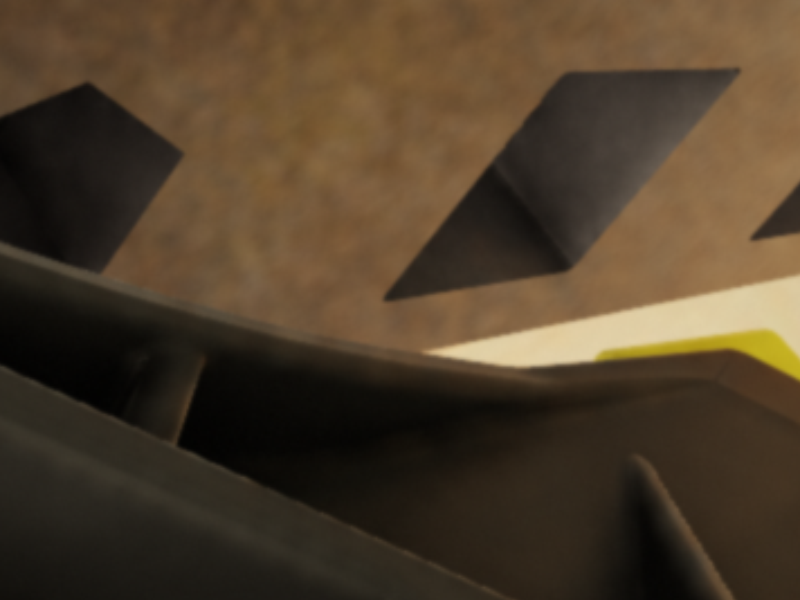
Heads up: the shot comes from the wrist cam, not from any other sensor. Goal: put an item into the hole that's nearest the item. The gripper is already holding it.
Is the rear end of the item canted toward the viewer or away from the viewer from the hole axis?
Toward

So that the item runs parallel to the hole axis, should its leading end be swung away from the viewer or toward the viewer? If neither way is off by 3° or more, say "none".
Toward

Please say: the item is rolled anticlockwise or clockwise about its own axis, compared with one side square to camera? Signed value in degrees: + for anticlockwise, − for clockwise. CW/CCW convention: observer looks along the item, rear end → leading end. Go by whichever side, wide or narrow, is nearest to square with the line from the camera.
+34

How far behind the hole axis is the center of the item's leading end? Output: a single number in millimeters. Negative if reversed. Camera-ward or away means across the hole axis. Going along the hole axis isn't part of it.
-13.7
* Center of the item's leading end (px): (608, 436)
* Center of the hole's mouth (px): (567, 181)
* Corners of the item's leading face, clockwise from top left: (592, 337), (773, 323), (621, 518), (432, 555)
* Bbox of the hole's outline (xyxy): [378, 68, 744, 303]
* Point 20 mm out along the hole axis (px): (676, 318)
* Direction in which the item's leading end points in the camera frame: [-0.57, -0.66, 0.49]
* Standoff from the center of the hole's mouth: 29.2 mm
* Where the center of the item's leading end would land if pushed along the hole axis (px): (442, 217)
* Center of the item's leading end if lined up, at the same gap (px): (728, 384)
